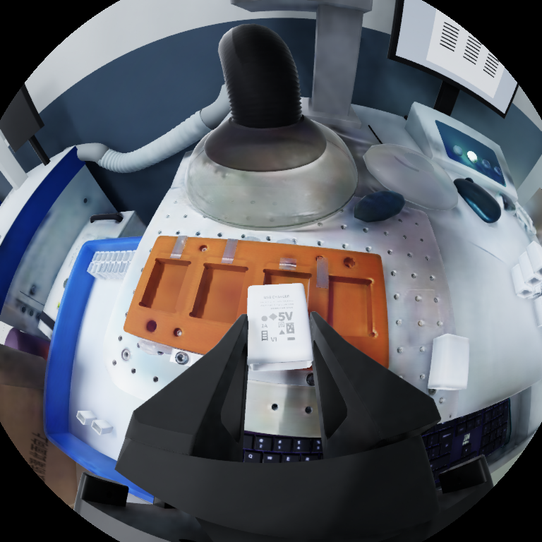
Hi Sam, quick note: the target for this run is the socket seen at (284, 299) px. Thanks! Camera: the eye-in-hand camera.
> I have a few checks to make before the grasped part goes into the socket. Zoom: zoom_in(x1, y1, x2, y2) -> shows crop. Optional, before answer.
zoom_in(180, 220, 390, 430)
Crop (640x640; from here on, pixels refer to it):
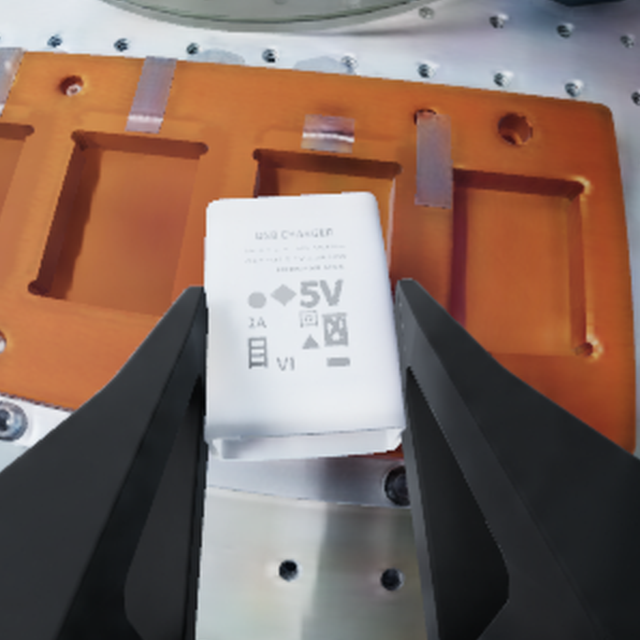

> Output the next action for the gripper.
Tilt the grasped part's rear end 8° toward the viewer, pivoting on its lower end. Roll it 10° clockwise, as seen from its rear end. Shift the grasped part 2.7 mm to the right and 29.2 mm away from the viewer. Then slide it straight in.

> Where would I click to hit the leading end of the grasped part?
(298, 347)

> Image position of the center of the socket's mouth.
(318, 240)

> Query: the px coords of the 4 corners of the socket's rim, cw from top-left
(253, 146), (402, 162), (390, 345), (223, 326)

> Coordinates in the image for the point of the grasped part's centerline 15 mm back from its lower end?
(299, 321)

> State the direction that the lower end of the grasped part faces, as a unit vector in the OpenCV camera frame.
[0.02, 0.59, 0.81]

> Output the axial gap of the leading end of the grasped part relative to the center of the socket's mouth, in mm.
15.0

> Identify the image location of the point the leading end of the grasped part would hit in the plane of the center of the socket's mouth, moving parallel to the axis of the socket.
(298, 360)
